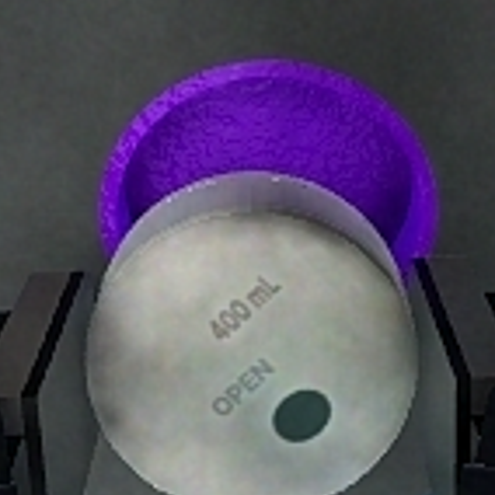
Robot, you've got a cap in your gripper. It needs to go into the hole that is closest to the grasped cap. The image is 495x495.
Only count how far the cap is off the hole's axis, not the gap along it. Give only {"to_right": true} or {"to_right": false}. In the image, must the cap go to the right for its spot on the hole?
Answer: {"to_right": true}
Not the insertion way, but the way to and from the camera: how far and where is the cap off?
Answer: 7 mm too far from the camera
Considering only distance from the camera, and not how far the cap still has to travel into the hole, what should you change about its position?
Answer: Move it closer to the camera
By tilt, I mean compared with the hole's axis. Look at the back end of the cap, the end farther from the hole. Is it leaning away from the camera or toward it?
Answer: Toward it
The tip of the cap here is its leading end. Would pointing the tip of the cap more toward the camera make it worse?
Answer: No
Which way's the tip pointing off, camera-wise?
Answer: Away from the camera.
